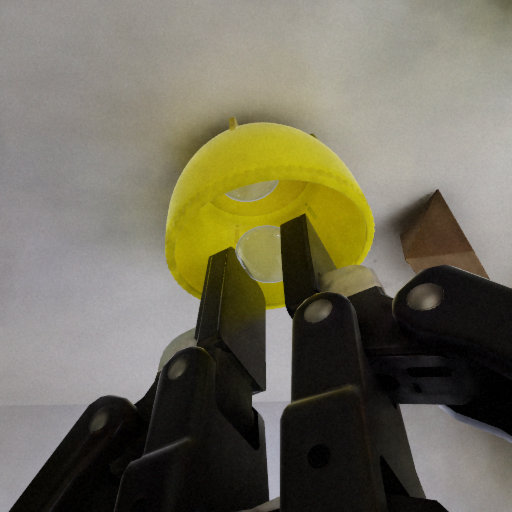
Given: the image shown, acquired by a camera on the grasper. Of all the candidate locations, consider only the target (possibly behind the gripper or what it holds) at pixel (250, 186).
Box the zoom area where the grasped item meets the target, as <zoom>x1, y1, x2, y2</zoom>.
<zoom>160, 130, 340, 310</zoom>
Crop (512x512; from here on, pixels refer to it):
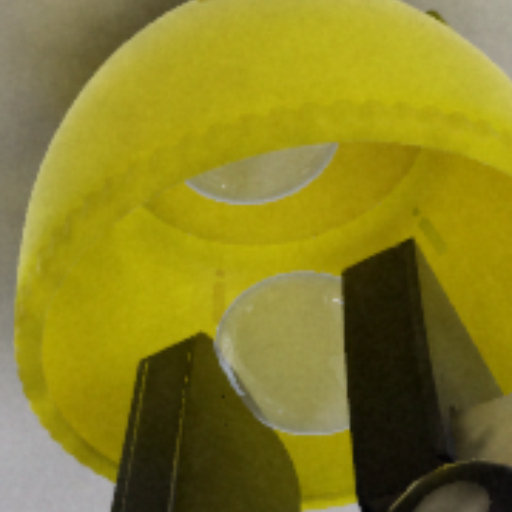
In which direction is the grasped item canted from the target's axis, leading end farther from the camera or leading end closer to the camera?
Farther
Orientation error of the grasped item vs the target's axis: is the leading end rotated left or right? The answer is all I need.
Right
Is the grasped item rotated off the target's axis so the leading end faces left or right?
Right
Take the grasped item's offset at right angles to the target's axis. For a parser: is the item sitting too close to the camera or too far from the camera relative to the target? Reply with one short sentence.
It is too far from the camera.
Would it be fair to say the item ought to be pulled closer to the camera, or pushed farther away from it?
pulled
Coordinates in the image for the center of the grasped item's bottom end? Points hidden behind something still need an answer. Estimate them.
(306, 340)
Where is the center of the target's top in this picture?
(257, 160)
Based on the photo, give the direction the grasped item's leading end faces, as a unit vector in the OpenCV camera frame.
[-0.05, -0.63, 0.78]
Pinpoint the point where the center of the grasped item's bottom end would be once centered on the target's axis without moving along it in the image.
(281, 289)
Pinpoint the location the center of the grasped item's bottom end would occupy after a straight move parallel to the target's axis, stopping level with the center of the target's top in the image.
(281, 213)
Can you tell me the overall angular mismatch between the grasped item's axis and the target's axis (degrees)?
13
